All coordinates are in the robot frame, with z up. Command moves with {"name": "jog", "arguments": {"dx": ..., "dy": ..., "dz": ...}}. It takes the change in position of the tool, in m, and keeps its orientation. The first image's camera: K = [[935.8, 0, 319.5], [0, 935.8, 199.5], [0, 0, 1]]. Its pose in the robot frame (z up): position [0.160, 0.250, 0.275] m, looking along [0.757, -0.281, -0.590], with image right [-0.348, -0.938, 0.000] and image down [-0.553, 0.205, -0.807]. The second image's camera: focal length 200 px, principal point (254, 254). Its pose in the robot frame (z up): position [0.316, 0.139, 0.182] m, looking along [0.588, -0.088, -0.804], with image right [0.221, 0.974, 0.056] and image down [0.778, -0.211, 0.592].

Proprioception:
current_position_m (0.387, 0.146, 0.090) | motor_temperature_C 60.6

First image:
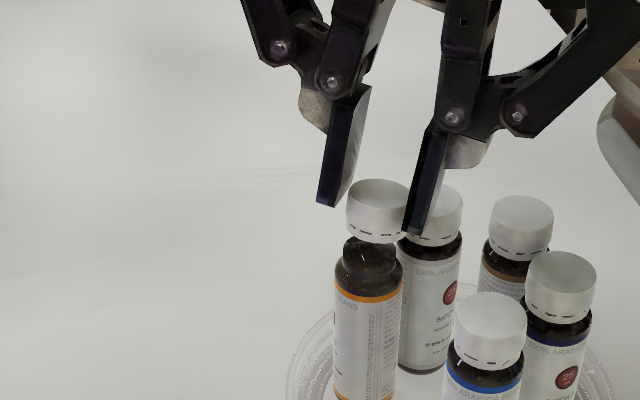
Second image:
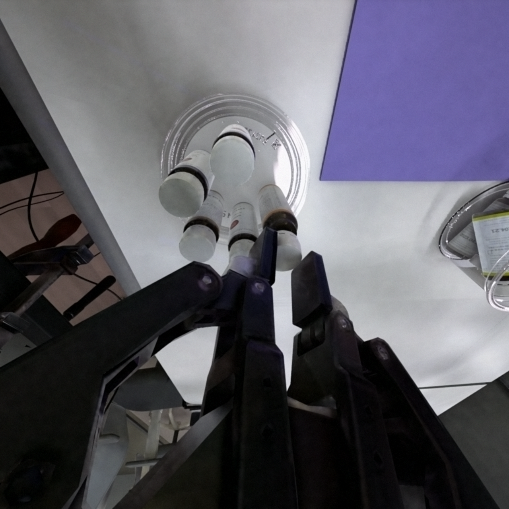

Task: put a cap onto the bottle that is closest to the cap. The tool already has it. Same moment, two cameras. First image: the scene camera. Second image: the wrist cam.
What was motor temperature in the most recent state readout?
60.6 C
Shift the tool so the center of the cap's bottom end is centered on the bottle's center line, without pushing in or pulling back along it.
{"name": "jog", "arguments": {"dx": 0.000, "dy": 0.002, "dz": 0.000}}
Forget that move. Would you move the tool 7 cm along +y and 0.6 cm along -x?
{"name": "jog", "arguments": {"dx": -0.006, "dy": 0.070, "dz": 0.000}}
